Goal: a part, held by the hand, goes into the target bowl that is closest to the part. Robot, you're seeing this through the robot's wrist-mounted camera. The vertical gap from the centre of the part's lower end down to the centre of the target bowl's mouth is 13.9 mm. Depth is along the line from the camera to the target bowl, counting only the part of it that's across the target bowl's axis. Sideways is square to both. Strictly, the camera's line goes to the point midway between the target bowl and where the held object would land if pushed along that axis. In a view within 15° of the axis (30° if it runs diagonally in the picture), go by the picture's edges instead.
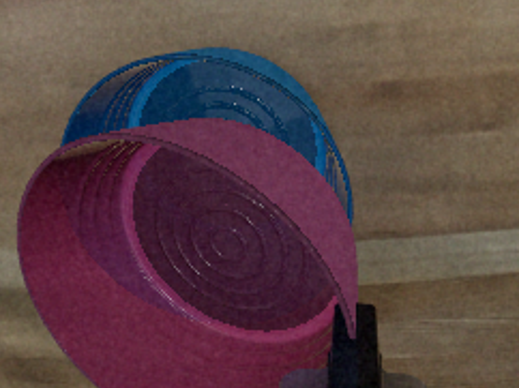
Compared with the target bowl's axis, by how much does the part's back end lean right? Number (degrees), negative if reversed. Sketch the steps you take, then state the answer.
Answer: Leading end at (231, 238)
50 mm back along its center line: (165, 320)
If it were straight, that would be at (198, 329)
The difference has a component of 34.3 px left
At about 3.34 px/mm, that's 34.3 / 3.34 = 10.3 mm
Its back end leans asin(10.3 / 50) = 12° that way, so its leading end points right
=> -12
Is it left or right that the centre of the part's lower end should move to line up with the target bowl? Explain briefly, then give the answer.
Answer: Leading end at (231, 238), target bowl at (198, 204)
Gap along the axis ≈ 13.9 mm
Pushed straight in, it lands at (239, 218)
Its miss has a component of 42.8 px right
Scale that way ≈ 2.62 px/mm
Offset = 42.8 / 2.62 = 16.3 mm
=> Left
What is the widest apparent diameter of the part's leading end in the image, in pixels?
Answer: 258 px
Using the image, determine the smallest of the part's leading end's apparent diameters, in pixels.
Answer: 194 px
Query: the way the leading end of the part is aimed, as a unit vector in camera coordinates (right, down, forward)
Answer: [0.22, -0.33, 0.92]
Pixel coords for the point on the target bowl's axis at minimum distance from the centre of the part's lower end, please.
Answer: (189, 224)
